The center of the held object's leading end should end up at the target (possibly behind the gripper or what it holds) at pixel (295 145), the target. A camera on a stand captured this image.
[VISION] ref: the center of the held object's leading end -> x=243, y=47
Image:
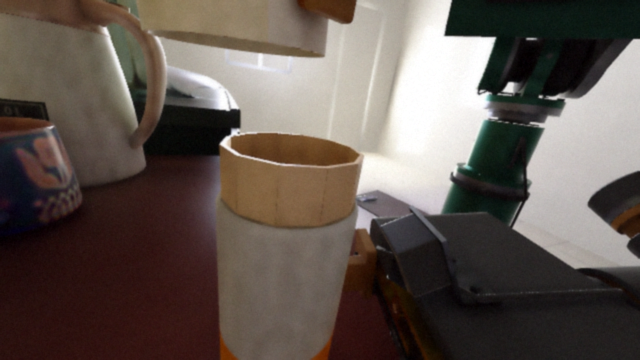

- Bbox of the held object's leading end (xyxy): [142, 30, 325, 57]
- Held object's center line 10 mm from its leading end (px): x=242, y=8
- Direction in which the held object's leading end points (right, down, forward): [-0.10, 0.90, 0.42]
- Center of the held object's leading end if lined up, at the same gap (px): x=303, y=53
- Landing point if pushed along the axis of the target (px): x=243, y=136

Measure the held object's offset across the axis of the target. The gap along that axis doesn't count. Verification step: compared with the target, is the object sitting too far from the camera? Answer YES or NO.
YES

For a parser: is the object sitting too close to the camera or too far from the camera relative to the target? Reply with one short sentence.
It is too far from the camera.

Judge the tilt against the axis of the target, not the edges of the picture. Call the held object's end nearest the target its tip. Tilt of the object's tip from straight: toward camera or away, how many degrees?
Away, 4°

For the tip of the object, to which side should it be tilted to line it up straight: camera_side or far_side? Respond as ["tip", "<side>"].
["tip", "camera_side"]
